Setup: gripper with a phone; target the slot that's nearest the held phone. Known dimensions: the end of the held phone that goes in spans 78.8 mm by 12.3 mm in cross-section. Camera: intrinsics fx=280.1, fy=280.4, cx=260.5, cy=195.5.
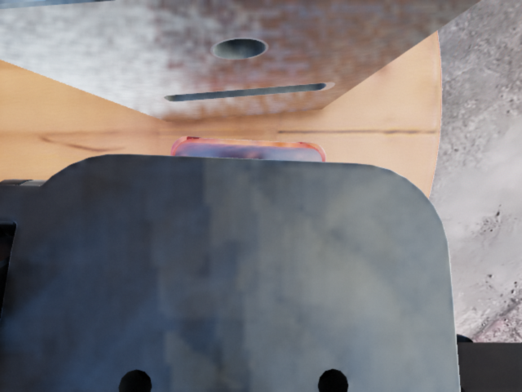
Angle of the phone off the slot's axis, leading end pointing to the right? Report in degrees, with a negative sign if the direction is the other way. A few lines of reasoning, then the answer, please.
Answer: Leading end at (250, 139)
10 mm back along its center line: (249, 159)
If it were straight, that would be at (252, 159)
The difference has a component of 2.5 px to the left
At about 1.94 px/mm, that's 2.5 / 1.94 = 1.3 mm
Its rear end leans asin(1.3 / 10) = 7° that way, so its leading end points to the right
Answer: 7

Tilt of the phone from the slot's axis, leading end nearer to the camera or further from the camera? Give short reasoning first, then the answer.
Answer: If it were straight, the phone would be seen about 87° from end-on
It's seen about 85° from end-on
Its rear end leans 87 - 85 = 2° nearer to the camera, so its leading end points further from the camera
Answer: further
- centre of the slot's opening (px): (245, 92)
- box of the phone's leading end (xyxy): [179, 135, 319, 143]
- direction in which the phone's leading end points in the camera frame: [0.05, -0.99, -0.11]
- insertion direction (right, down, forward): [-0.08, -0.99, -0.15]
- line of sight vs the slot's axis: 78°
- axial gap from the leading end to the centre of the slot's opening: 24.0 mm
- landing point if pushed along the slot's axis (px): (246, 90)
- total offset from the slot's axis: 5.0 mm
